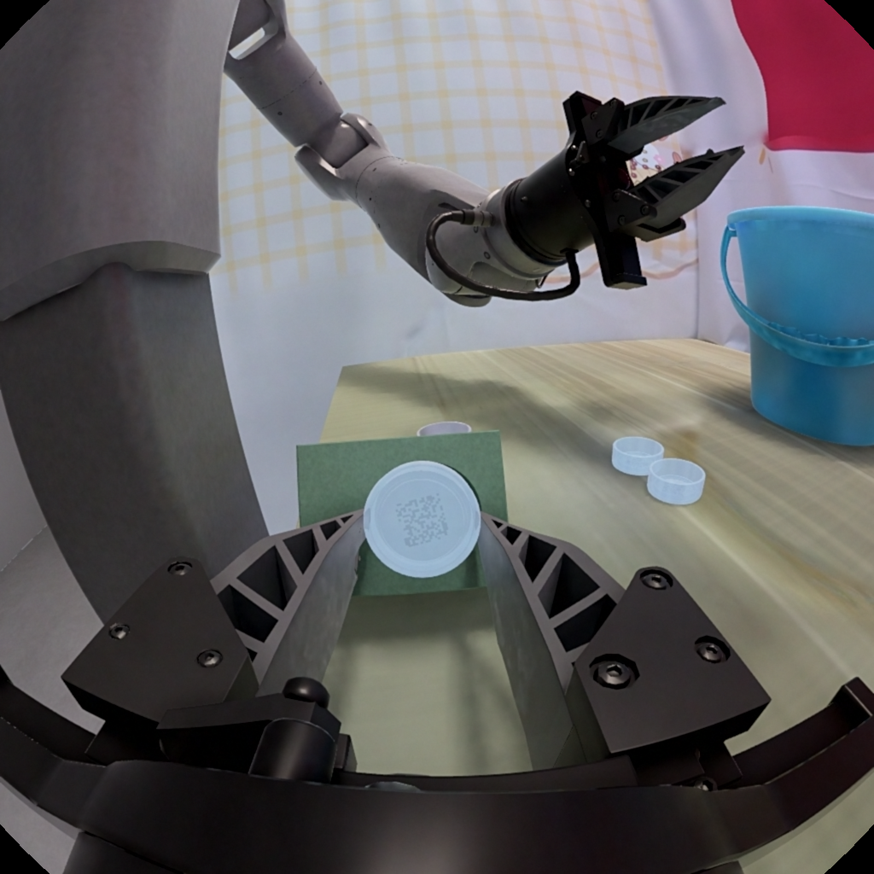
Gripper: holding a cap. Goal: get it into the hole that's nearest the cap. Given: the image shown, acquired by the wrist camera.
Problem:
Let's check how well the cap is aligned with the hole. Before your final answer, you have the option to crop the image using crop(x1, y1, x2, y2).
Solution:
crop(300, 390, 510, 600)
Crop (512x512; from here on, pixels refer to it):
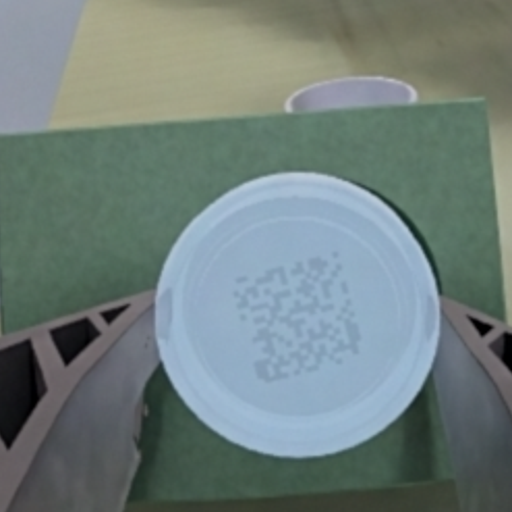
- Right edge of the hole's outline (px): [443, 303]
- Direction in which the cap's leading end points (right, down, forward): [-0.01, 0.02, 1.00]
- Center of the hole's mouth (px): [313, 304]
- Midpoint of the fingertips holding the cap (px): [299, 309]
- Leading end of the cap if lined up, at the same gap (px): [313, 305]
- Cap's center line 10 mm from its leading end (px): [296, 319]
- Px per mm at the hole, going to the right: 7.9
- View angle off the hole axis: 1 degree
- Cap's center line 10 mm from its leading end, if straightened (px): [297, 306]
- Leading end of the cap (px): [299, 304]
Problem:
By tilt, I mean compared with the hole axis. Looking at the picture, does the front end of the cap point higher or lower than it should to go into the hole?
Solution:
higher
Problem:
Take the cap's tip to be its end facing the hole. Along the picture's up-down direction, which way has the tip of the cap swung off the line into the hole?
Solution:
Upward
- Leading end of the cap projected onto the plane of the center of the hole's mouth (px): [299, 303]
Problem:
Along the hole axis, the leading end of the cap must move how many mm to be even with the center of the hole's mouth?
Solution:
Can't tell exactly from nearly end-on: roughly 0 to 8 mm. A look from the side would settle it.
